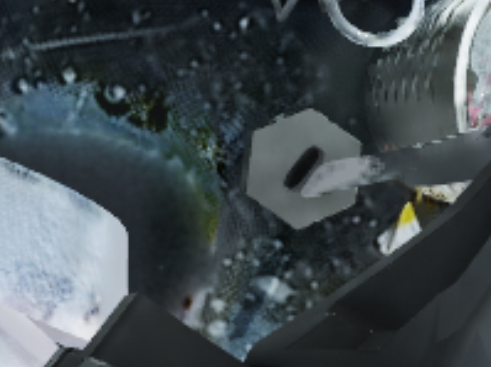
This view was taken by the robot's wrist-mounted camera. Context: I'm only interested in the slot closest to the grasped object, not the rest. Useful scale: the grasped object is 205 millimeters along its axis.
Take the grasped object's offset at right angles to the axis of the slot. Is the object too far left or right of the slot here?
right

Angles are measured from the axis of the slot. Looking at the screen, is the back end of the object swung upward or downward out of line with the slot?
upward

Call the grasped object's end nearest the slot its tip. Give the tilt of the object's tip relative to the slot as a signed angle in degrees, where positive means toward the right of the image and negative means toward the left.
-5°

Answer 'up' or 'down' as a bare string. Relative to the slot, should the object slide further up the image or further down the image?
up

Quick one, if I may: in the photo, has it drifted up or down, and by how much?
Down, 5 mm

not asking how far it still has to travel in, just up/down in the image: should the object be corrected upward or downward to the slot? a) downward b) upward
b
